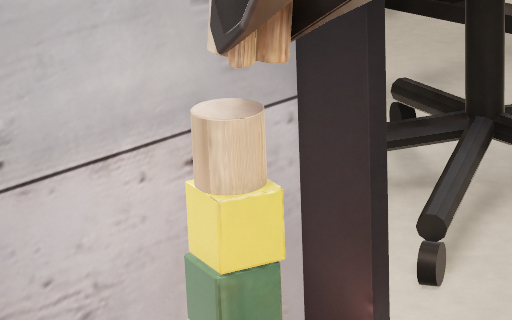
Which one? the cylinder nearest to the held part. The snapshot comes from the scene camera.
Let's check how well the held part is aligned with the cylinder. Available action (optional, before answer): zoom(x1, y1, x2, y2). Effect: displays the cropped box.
zoom(130, 0, 340, 210)
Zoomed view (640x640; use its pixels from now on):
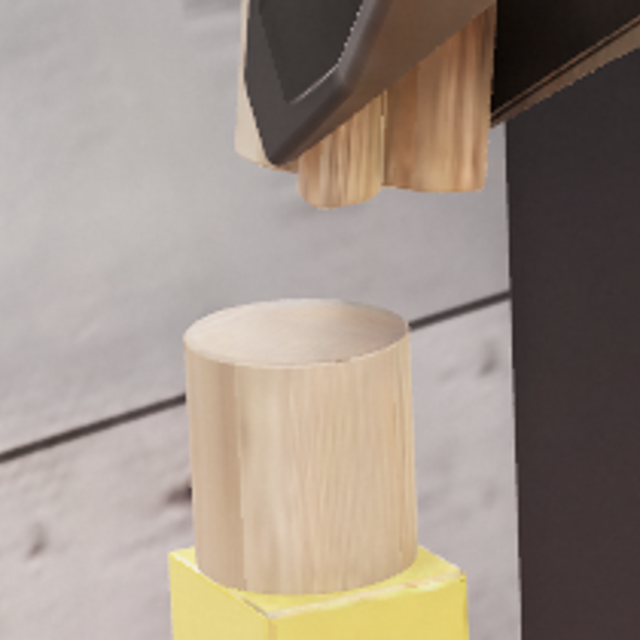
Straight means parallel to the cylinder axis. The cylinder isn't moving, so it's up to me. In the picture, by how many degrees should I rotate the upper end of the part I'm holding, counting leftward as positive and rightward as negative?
5.3°
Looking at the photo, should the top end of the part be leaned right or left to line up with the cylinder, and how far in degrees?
Left, 5.3°
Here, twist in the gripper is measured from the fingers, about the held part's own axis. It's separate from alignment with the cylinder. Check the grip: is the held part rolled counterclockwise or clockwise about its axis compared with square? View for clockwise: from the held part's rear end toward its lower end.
clockwise
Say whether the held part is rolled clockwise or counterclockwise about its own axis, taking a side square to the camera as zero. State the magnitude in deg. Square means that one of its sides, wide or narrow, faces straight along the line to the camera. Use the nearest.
counterclockwise, 29.2°
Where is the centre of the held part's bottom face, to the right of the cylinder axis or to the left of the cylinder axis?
right
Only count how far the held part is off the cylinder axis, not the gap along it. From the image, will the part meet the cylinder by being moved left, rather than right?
Yes
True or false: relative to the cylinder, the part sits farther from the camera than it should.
True
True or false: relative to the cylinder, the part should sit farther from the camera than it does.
False
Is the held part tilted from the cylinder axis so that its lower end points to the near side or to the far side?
far side
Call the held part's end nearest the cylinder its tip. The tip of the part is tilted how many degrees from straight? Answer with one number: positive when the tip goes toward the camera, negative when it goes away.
-2.8°
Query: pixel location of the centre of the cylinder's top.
(296, 331)
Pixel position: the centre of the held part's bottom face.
(359, 171)
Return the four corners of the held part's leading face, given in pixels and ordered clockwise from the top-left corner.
(226, 152), (399, 132), (493, 190), (316, 212)
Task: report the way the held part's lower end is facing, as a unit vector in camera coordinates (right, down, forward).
[-0.05, 0.93, 0.37]
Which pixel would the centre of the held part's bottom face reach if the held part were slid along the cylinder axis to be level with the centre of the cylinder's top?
(365, 319)
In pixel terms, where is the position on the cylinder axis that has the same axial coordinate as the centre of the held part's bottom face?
(289, 182)
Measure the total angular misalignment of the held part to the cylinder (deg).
6.0°
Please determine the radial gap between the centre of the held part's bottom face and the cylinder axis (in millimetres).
9.4 mm
